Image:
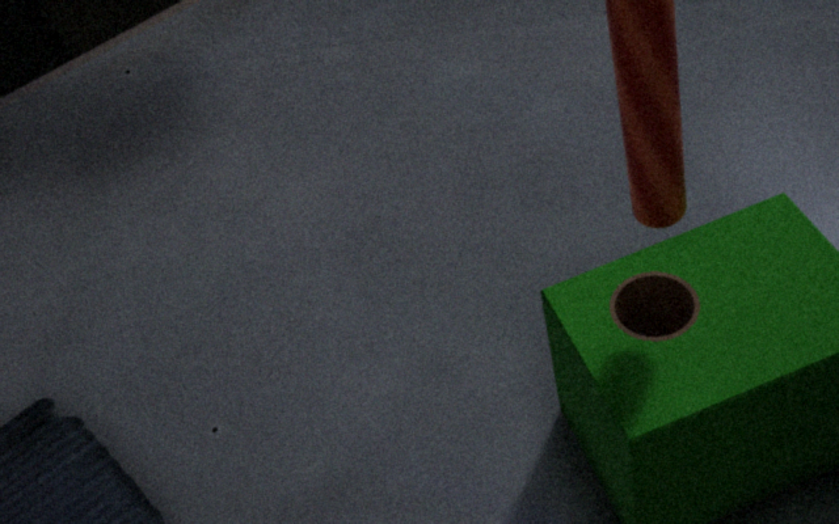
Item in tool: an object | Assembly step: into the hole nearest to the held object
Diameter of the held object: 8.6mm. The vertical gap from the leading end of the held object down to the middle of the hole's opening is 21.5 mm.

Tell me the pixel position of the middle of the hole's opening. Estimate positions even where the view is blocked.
(654, 305)

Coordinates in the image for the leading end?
(659, 208)

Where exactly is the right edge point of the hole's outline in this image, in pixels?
(694, 304)

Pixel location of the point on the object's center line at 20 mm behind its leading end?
(651, 125)

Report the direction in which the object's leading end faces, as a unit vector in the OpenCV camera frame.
[0.25, 0.57, 0.78]

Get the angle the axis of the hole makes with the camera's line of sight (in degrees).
38

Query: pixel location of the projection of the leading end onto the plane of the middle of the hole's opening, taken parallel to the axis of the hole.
(661, 290)

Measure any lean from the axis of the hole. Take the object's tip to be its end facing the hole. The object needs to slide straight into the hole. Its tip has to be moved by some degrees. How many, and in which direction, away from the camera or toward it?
5 degrees, toward the camera.

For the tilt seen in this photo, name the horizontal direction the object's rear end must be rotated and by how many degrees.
Right, 3°

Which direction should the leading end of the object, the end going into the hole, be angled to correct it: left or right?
left

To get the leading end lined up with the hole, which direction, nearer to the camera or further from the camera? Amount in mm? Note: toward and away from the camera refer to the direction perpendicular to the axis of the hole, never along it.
3 mm nearer

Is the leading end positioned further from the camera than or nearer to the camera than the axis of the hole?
Further
